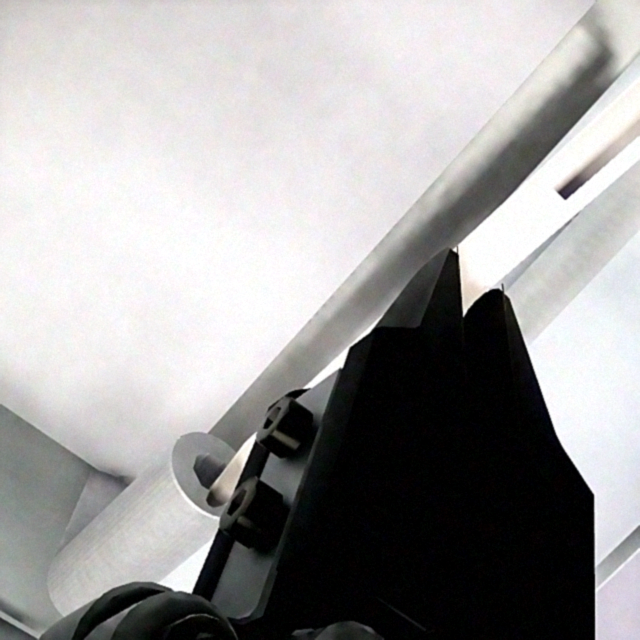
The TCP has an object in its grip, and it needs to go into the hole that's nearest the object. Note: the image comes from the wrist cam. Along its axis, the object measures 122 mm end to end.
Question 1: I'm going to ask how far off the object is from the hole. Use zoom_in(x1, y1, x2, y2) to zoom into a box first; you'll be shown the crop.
zoom_in(100, 430, 310, 640)
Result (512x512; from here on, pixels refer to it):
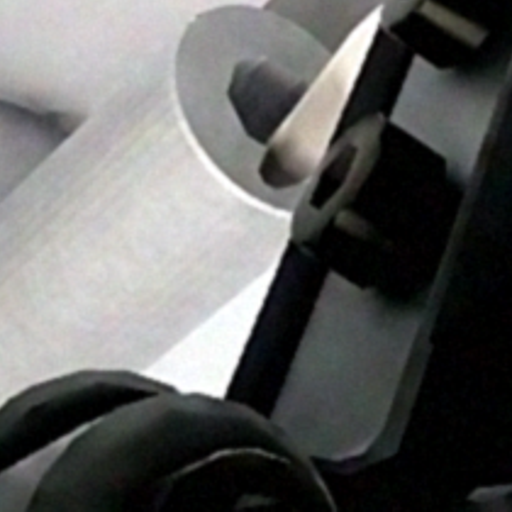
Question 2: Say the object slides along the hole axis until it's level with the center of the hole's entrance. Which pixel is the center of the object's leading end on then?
(262, 183)
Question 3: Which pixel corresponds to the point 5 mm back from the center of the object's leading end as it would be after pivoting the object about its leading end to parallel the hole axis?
(311, 141)
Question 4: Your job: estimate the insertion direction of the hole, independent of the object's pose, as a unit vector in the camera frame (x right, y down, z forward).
[-0.65, 0.62, 0.44]
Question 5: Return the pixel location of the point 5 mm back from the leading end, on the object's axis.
(310, 140)
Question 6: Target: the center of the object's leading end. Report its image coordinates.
(273, 174)
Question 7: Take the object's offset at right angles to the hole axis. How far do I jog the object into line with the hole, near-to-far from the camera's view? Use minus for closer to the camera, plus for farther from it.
+7.0 mm
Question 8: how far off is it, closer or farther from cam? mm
closer, 7.0 mm
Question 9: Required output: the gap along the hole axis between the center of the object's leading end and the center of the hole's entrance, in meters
0.0014 m
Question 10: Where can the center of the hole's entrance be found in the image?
(276, 105)
